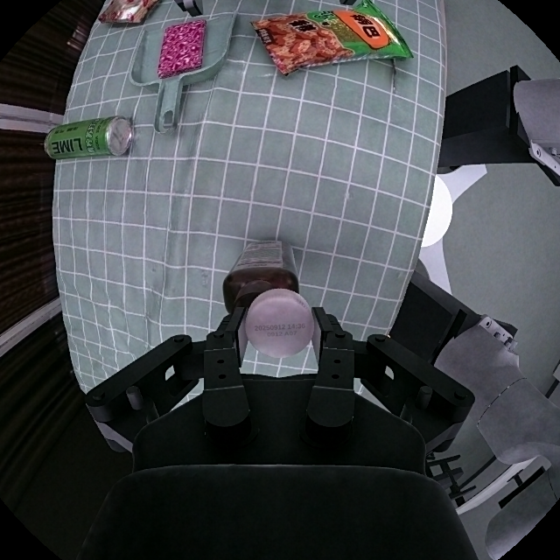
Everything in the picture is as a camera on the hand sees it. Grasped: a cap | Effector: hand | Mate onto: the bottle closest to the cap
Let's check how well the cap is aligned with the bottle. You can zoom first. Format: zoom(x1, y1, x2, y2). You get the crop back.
zoom(200, 230, 370, 400)
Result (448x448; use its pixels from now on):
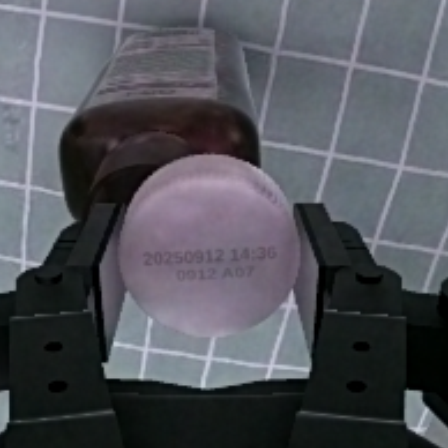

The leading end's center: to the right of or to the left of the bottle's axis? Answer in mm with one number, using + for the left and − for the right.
-15.5

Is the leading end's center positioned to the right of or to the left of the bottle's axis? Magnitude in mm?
15.5 mm right

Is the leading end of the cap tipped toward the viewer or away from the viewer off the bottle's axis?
away

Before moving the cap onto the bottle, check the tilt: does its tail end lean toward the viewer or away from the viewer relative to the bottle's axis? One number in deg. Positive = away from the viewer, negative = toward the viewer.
-6

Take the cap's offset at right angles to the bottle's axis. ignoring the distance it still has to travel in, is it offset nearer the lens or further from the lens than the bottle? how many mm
nearer the lens, 3.2 mm

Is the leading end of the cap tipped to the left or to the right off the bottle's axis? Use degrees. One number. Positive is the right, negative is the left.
0

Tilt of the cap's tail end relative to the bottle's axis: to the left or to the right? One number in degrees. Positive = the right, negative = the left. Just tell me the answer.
0

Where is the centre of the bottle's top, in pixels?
(148, 226)

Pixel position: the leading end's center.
(209, 235)

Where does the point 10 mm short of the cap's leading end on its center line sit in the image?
(209, 252)

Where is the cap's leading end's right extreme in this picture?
(293, 243)

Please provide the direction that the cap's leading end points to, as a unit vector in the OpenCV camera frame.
[0.00, -0.24, 0.97]

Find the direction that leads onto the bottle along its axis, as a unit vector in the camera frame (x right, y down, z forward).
[0.01, -0.34, 0.94]

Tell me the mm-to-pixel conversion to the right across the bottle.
3.9

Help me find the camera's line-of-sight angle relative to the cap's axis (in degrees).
23

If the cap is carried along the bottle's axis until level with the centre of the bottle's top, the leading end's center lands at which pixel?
(209, 221)

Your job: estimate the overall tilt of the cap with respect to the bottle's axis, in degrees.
6
